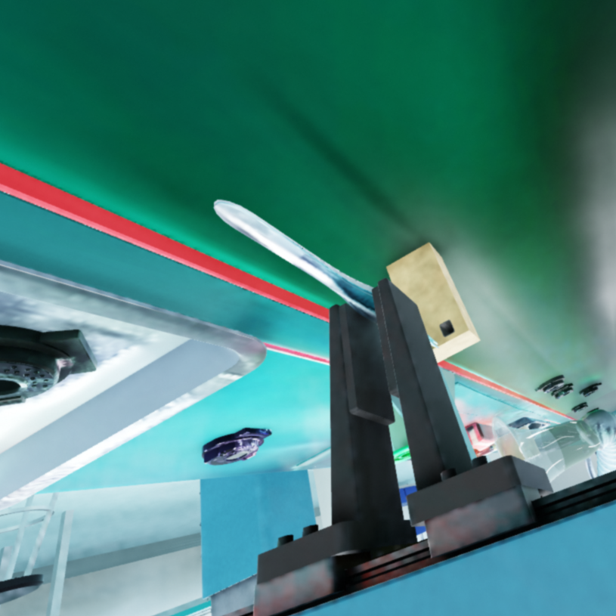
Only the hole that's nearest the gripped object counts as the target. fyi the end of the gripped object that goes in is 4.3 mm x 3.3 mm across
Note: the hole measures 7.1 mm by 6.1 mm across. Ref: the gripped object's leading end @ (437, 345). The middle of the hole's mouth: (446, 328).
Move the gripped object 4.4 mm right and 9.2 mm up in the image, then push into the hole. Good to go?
No. Tilt the gripped object's back end 3.9° right and 2.7° down in the image, pivoting on its leading end. Turn it 2.2° counterclockwise, as seen from its back end. Then make that move, and push it straight in.
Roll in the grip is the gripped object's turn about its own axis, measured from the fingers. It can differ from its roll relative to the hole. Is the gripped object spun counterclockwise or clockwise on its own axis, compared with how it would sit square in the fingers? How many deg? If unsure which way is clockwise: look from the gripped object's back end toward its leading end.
Hard to tell from this view: somewhere between 21.0° clockwise and 10.0° counterclockwise. A closer look or another angle would help.
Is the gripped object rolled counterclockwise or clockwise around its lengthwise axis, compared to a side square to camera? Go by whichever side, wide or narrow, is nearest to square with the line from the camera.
Clockwise
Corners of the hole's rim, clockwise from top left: (439, 325), (449, 319), (454, 331), (444, 336)
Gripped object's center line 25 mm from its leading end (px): (414, 330)
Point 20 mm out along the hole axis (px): (432, 317)
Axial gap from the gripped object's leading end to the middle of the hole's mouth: 1.7 mm
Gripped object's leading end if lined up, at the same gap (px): (445, 327)
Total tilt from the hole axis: 4.8°
